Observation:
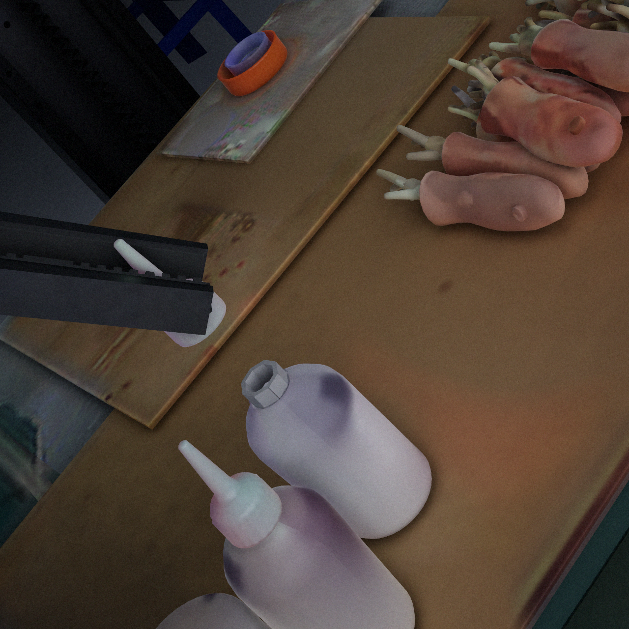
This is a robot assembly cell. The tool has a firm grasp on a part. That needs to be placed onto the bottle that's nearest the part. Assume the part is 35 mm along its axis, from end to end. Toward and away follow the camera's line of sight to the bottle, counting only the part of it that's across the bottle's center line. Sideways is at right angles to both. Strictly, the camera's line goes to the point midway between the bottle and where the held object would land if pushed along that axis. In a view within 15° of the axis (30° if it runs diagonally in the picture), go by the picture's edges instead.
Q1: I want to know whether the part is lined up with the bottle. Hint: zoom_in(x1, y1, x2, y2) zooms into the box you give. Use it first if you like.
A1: zoom_in(60, 140, 350, 430)
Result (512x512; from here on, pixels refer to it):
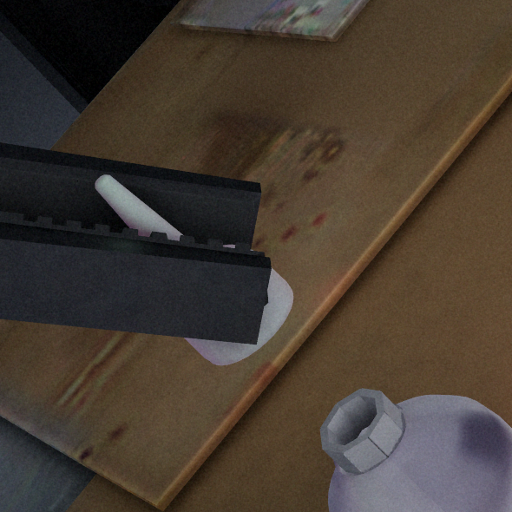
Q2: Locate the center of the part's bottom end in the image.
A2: (252, 326)
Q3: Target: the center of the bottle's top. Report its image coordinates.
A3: (351, 419)
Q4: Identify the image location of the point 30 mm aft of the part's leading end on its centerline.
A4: (123, 199)
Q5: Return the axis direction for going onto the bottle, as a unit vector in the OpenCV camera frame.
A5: [0.55, 0.62, 0.56]
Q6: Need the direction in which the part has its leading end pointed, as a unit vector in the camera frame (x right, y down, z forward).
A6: [0.56, 0.61, 0.57]
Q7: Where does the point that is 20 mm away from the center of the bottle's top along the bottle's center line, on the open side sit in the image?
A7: (274, 341)
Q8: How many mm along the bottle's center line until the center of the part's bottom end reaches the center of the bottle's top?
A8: 23 mm
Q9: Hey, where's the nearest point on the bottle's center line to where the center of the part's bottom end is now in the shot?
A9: (263, 329)
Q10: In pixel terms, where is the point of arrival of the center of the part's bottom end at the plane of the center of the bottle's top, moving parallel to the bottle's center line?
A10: (340, 415)
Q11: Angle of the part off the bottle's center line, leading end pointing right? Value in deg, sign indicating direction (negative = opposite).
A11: +1
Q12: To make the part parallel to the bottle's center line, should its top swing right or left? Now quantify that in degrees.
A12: right, 1°
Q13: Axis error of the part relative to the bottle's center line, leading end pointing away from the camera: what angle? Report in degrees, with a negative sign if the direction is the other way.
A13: +1
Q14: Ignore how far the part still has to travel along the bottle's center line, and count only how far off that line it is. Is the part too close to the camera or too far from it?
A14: Too far
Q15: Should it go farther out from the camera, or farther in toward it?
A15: Farther in toward the camera, 3 mm.
